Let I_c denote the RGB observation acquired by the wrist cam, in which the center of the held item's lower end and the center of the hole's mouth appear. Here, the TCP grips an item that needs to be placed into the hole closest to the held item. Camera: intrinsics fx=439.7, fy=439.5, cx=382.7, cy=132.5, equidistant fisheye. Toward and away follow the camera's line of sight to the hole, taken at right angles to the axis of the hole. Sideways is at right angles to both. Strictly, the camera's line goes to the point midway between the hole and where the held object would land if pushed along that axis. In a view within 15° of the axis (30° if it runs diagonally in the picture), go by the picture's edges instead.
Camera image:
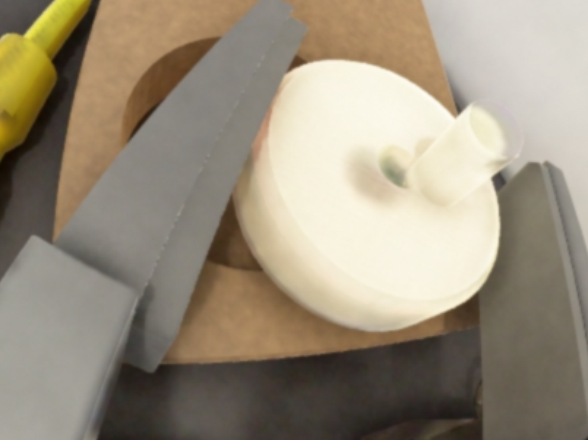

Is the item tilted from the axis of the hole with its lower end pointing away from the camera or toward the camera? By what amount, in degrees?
Toward, 6 degrees
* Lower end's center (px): (356, 205)
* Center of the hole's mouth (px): (253, 139)
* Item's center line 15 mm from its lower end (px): (410, 155)
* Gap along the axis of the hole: 3.3 mm
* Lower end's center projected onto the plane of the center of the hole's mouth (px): (346, 212)
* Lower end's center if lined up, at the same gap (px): (259, 129)
